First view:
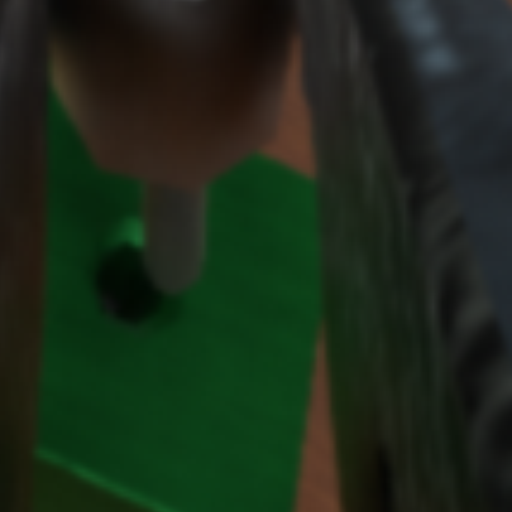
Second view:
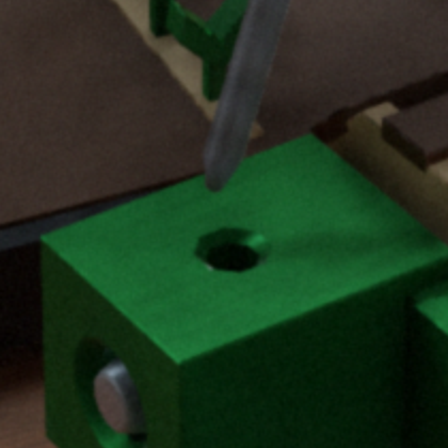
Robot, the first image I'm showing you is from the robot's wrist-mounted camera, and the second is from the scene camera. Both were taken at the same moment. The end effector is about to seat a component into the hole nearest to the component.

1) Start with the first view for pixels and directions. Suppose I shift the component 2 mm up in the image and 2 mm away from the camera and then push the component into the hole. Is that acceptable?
Not yet. Swing the component's back end 16° down in the image and 19° away from the camera, pivoting on its leading end. Then make that move, and guide it straight in.
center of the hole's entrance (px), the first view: [136, 276]
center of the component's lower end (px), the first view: [174, 282]
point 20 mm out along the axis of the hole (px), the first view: [252, 164]
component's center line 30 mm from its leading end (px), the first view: [174, 83]
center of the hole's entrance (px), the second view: [232, 249]
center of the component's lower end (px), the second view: [212, 190]
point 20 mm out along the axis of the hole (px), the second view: [232, 97]
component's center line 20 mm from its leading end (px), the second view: [264, 17]
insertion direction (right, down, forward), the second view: [0.04, 0.82, 0.58]
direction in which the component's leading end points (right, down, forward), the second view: [-0.26, 0.93, 0.28]
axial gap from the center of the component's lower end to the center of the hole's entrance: 7 mm
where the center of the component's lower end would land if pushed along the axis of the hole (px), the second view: [212, 240]
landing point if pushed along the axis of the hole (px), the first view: [137, 316]
